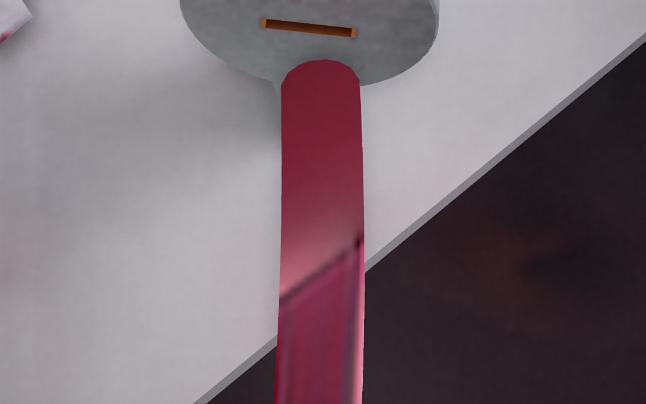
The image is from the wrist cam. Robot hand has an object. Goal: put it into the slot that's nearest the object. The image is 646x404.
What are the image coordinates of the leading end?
(322, 61)

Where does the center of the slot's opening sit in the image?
(308, 28)

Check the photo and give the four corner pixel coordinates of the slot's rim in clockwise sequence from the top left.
(264, 18), (352, 28), (351, 37), (265, 28)

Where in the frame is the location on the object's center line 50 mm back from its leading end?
(313, 326)

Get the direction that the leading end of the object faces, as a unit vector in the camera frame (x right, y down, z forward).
[0.03, -0.98, 0.21]

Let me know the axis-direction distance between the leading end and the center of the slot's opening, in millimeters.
7.1 mm

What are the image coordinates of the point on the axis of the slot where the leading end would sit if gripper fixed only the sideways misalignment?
(304, 59)

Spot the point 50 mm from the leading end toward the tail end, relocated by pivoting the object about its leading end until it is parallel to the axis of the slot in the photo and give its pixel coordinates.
(294, 323)

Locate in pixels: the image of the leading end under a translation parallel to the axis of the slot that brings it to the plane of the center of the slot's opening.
(326, 29)

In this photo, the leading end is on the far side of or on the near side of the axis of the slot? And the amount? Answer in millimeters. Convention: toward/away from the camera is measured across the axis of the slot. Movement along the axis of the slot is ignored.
Near side, 0.3 mm

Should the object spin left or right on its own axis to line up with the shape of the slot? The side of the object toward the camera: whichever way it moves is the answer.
Right

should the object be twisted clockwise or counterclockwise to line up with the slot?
clockwise

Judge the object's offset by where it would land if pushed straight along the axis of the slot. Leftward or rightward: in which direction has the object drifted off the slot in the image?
Rightward

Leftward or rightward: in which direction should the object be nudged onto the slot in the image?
Leftward

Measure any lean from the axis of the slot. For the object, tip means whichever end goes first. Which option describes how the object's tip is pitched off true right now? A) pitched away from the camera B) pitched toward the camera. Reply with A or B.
B

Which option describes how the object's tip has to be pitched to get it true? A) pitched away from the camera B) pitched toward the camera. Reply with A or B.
A

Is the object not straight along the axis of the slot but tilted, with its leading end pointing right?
No

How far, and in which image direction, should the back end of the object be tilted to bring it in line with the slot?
3.9° to the left
